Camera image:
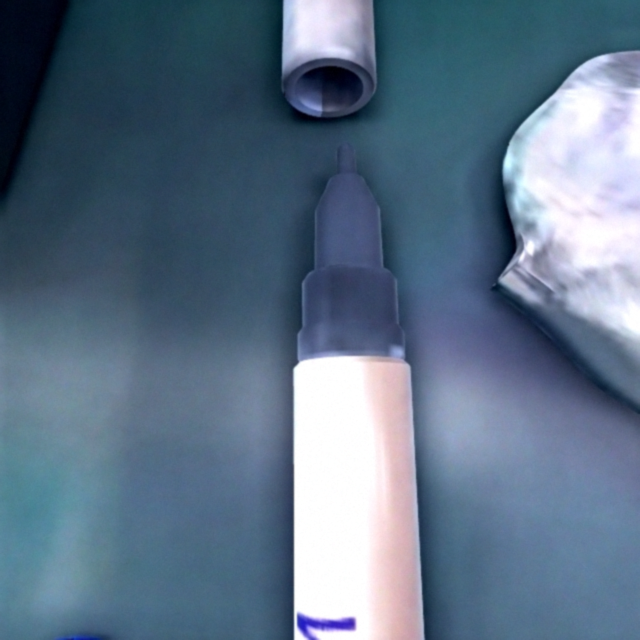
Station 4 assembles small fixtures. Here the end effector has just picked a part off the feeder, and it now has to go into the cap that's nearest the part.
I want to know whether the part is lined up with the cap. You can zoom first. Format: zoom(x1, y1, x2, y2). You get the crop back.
zoom(110, 0, 470, 360)
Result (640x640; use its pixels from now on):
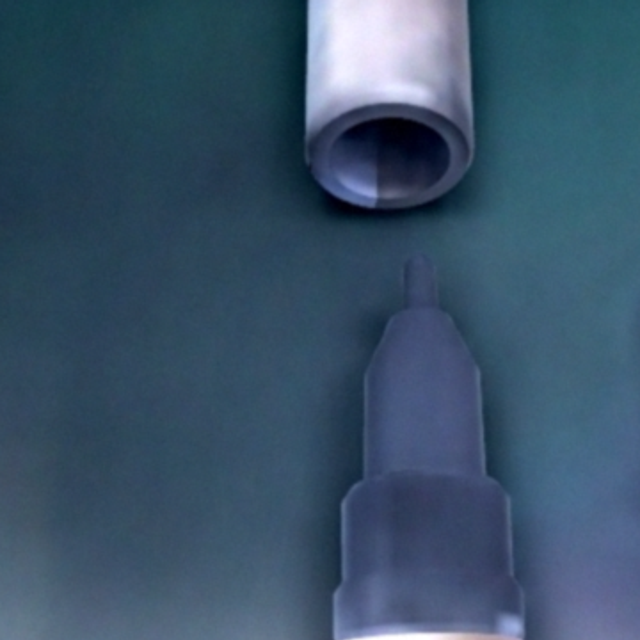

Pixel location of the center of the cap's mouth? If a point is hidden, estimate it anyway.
(389, 160)

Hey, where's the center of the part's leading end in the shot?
(418, 252)

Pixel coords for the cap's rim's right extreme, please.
(450, 158)

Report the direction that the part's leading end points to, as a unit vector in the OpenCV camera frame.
[-0.01, -0.98, 0.20]

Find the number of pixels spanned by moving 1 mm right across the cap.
10.9

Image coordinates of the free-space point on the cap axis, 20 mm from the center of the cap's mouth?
(391, 365)

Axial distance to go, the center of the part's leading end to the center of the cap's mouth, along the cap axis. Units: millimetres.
10.6 mm

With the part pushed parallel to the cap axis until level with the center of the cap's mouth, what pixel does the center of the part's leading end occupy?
(416, 143)

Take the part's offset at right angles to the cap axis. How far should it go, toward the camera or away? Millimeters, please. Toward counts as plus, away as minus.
-2.2 mm

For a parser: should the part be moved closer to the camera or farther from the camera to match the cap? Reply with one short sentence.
It should be moved farther from the camera.

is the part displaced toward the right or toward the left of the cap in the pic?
toward the right
